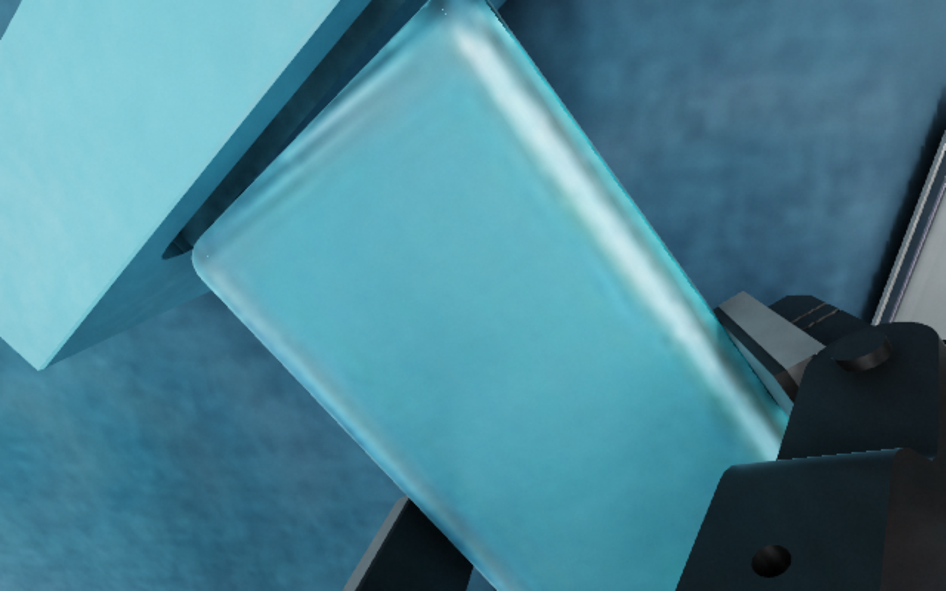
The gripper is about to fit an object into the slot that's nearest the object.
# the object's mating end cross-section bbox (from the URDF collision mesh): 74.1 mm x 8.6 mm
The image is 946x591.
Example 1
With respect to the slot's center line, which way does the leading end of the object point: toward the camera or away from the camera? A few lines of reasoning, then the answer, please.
Leading end at (303, 130)
50 mm back along its center line: (485, 335)
If it were straight, that would be at (490, 334)
The difference has a component of 2.3 px away from the camera
At about 1.12 px/mm, that's 2.3 / 1.12 = 2.1 mm
Its back end leans asin(2.1 / 50) = 2° that way, so its leading end points toward the camera
So: Toward
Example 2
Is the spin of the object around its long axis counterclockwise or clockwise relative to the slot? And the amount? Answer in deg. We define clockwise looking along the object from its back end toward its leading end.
Clockwise, 1°
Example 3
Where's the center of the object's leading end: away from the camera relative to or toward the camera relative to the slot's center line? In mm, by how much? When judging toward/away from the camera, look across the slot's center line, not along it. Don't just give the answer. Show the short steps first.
Leading end at (303, 130), slot at (289, 119)
Gap along the axis ≈ 2.0 mm
Pushed straight in, it lands at (294, 121)
Its miss has a component of 5.5 px away from the camera
Scale that way ≈ 2.14 px/mm
Offset = 5.5 / 2.14 = 2.6 mm
So: Away, 2.6 mm
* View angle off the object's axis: 74°
